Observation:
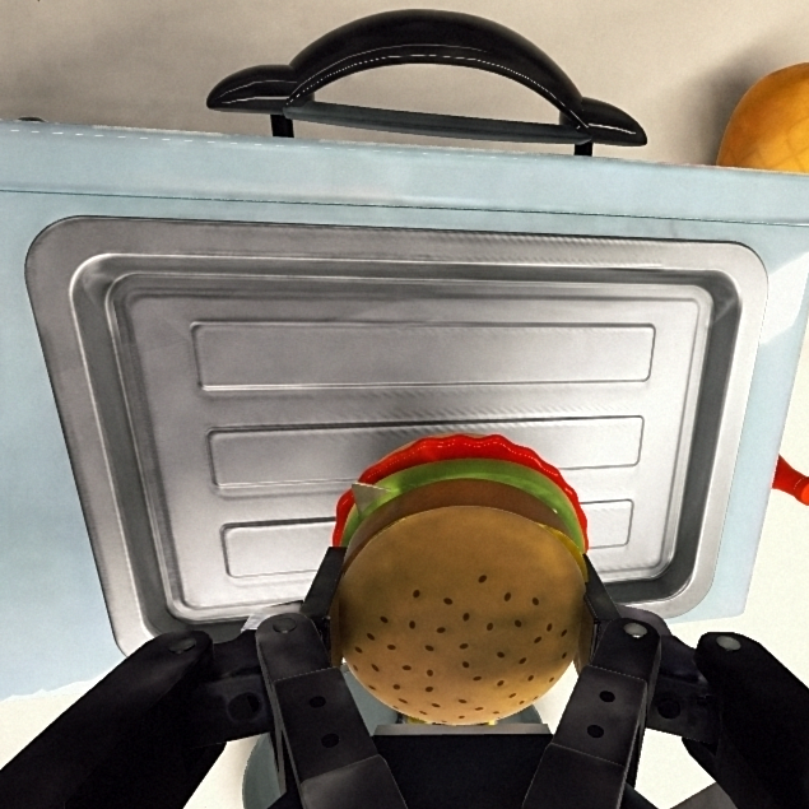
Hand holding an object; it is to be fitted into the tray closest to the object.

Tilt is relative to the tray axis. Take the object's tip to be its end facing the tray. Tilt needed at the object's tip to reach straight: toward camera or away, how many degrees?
Away, 6°

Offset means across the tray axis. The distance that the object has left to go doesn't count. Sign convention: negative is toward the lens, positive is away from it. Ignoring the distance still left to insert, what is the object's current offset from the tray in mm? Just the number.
13.4

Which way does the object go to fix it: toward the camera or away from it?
Toward the camera, 13.4 mm.

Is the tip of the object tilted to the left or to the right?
The tip is tilted to the right.

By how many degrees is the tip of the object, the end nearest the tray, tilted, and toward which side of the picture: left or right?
12° to the right
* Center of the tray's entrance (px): [446, 463]
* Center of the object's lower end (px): [458, 522]
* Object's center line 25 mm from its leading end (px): [458, 572]
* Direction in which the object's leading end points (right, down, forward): [-0.05, -0.52, 0.85]
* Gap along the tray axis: 18.6 mm
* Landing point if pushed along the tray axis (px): [449, 499]
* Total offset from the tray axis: 14.0 mm
